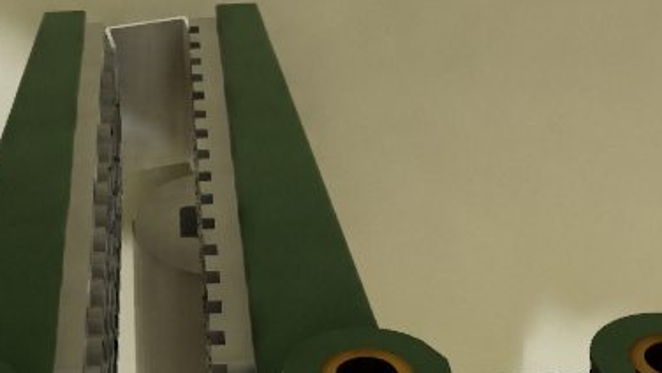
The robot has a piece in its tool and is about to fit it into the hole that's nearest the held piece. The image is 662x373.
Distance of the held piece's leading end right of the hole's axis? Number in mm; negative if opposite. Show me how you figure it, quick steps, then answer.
Leading end at [157, 176], hole at [225, 221]
Gap along the axis ≈ 13.4 mm
Pushed straight in, it lands at [158, 270]
Its miss has a component of 67.0 px left
Scale that way ≈ 8.13 px/mm
Offset = 67.0 / 8.13 = 8.2 mm
Answer: -8.2
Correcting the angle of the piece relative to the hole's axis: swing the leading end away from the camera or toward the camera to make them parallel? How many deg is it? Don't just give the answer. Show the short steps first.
Leading end at [157, 176]
10 mm back along its center line: [153, 104]
If it were straight, that would be at [156, 102]
The difference has a component of 2.3 px toward the camera
At about 4.41 px/mm, that's 2.3 / 4.41 = 0.5 mm
Its rear end leans asin(0.5 / 10) = 3° that way, so its leading end points away from the camera
Answer: toward, 3°
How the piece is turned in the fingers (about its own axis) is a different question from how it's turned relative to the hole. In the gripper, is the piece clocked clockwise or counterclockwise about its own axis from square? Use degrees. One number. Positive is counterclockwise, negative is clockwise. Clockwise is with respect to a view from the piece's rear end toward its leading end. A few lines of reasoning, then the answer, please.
Across its leading end, its midline runs from [118, 183] to [196, 170]
Square in the fingers, that would run from [117, 178] to [197, 174]
So it's rolled about 11° counterclockwise
Answer: +11
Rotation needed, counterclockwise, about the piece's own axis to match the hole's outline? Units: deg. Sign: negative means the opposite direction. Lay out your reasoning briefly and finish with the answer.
Across its leading end, its midline runs from [118, 183] to [196, 170]
Matched to the hole, that would run from [117, 178] to [197, 175]
So it's rolled about 12° counterclockwise
Answer: -12
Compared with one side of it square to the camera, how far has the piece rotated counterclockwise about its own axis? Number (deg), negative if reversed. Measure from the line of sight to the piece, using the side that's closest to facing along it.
+10
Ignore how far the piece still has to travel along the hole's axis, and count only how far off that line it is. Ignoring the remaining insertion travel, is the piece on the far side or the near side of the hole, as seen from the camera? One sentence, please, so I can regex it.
It is on the near side.
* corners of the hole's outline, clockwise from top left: [179, 206], [269, 205], [273, 235], [180, 237]
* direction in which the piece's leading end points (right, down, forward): [0.03, 0.87, 0.50]
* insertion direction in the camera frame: [0.00, 0.89, 0.46]
